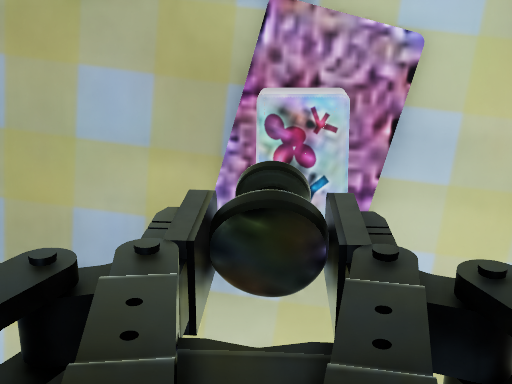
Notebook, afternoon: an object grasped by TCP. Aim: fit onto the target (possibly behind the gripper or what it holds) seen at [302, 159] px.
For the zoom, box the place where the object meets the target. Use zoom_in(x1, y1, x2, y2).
zoom_in(110, 10, 380, 280)
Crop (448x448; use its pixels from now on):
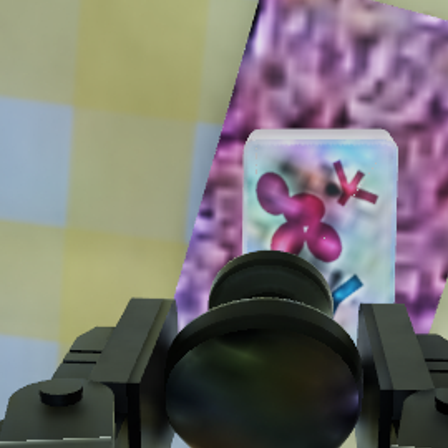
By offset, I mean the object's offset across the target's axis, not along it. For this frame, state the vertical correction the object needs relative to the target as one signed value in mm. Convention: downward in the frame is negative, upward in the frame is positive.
+2.1 mm
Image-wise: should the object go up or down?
Up
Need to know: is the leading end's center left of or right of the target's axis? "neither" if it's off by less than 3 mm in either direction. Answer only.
left
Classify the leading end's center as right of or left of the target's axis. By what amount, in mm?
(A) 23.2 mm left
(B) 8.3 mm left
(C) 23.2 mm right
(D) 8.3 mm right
B
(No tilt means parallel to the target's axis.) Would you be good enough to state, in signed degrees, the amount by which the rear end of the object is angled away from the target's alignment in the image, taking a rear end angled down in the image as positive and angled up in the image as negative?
+19°
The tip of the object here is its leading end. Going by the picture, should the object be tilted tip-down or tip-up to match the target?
tip-down
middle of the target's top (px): (318, 248)
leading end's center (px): (271, 300)
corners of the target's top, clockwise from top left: (241, 140), (399, 140), (392, 351), (242, 349)
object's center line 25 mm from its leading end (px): (266, 396)
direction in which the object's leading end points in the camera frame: [0.05, -0.57, 0.82]
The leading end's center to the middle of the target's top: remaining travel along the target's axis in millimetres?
Hard to tell from nearly end-on: roughly 23 to 44 mm. A side view would help.
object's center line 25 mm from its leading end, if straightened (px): (265, 346)
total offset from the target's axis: 8.5 mm
